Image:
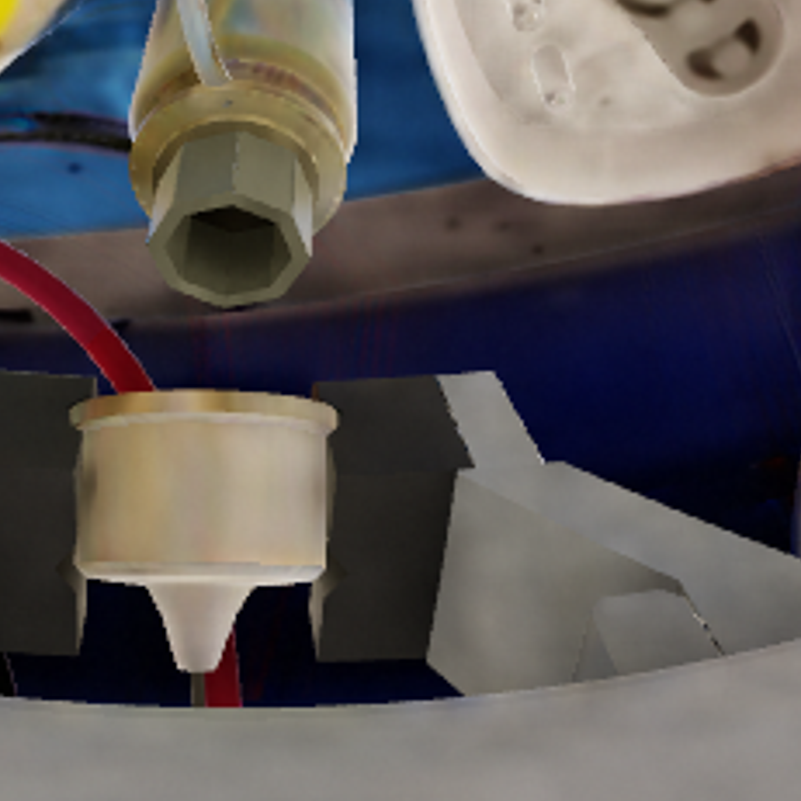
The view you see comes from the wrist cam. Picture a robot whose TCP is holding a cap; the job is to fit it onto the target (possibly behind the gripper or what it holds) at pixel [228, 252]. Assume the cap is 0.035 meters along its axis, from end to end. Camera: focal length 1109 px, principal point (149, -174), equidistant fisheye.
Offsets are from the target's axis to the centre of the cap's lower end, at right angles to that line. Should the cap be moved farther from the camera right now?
No

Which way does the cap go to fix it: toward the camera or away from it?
Toward the camera, 1.9 mm.

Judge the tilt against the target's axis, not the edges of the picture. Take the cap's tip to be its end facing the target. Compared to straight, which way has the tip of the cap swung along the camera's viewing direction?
Toward the camera

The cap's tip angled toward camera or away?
toward

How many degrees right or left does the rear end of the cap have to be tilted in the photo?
6° left.
